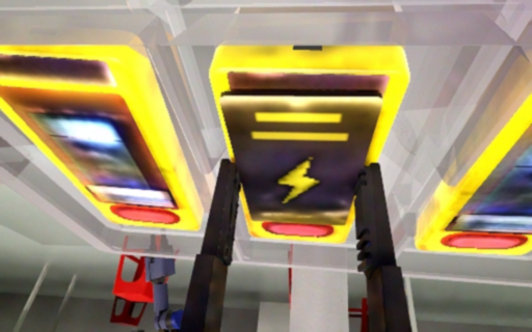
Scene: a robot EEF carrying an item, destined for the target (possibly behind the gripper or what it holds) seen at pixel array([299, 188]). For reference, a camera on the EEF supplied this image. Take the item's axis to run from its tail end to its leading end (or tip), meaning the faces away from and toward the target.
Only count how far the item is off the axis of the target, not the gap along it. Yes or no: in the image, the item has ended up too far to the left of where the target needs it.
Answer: Yes
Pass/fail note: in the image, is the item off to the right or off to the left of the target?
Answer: Off to the left
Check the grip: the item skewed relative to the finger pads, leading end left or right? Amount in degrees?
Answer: Unclear from this view: probably between 28° left and 21° right. A closer look or another angle would help.
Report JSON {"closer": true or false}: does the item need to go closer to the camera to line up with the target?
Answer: {"closer": false}
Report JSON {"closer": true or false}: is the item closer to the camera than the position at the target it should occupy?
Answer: {"closer": true}
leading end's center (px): (298, 173)
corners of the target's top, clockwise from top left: (204, 67), (416, 71), (345, 245), (249, 238)
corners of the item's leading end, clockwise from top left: (218, 91), (384, 91), (344, 222), (252, 217)
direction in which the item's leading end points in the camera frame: [0.09, -0.83, 0.56]
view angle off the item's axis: 57°
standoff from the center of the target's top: 2 mm
